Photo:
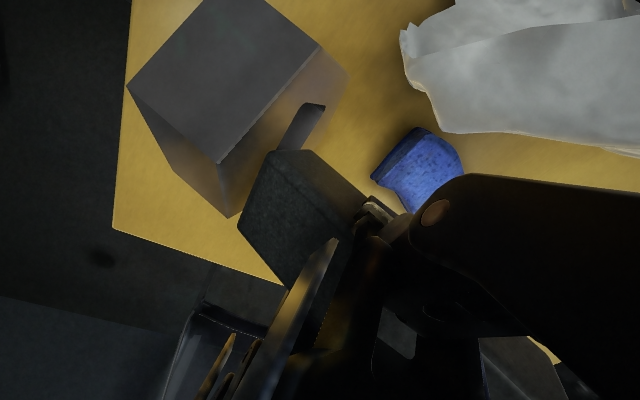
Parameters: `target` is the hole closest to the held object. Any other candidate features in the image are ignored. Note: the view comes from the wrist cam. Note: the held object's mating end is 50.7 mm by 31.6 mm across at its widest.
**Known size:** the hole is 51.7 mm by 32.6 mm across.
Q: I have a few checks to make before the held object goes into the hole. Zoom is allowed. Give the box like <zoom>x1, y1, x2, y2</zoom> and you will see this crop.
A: <zoom>170, 40, 510, 380</zoom>
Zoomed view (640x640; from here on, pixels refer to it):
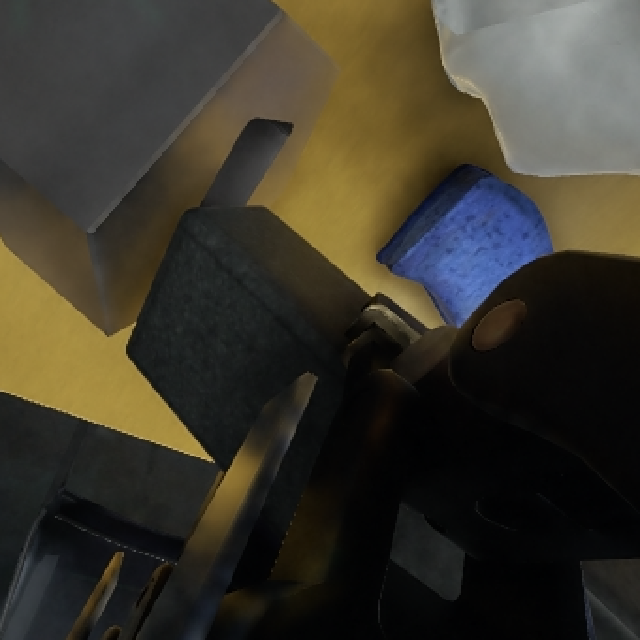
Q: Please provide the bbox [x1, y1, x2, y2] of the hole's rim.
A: [156, 114, 296, 281]
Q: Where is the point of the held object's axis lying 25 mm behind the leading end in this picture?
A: (250, 337)
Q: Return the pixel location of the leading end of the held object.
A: (190, 275)
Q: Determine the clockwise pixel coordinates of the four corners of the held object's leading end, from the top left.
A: (180, 201), (260, 202), (196, 322), (120, 348)
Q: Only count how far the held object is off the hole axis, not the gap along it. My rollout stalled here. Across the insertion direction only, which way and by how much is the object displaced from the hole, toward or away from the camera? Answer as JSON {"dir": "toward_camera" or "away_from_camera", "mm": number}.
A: {"dir": "toward_camera", "mm": 3.0}
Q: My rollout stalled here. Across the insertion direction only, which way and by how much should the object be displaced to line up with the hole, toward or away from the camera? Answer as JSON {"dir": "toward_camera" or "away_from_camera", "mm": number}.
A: {"dir": "away_from_camera", "mm": 3.0}
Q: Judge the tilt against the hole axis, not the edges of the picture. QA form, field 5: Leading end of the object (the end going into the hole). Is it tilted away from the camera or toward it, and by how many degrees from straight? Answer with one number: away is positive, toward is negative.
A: 14°
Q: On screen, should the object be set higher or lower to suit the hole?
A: higher
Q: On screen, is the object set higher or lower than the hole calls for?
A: lower
